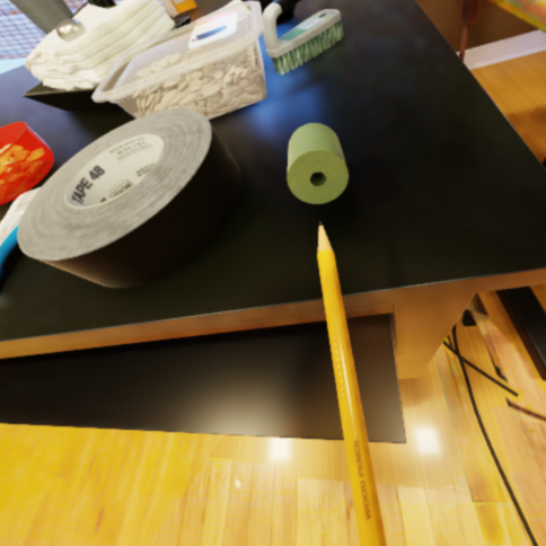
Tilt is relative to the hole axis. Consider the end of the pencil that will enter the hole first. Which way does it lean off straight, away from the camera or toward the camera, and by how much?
Toward the camera, 20.3°
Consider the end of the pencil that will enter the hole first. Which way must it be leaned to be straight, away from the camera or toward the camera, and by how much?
Away from the camera, 20.3°
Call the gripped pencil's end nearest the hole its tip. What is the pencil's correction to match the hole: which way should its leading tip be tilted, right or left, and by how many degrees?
Right, 2.2 degrees
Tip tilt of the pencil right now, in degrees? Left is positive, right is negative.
+2.2°
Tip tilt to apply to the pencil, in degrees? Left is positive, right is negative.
-2.2°
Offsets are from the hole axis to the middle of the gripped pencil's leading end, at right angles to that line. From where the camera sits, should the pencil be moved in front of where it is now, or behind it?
in front
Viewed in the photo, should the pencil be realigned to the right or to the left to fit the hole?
Right
